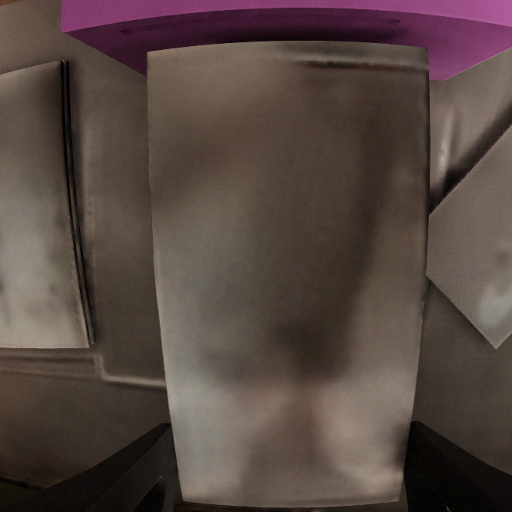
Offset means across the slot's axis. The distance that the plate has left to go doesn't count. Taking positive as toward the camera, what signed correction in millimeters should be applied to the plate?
-1.3 mm

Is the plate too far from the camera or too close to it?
Too close to the camera, by 1.3 mm.

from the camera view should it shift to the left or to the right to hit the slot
to the left

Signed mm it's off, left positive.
-6.1 mm
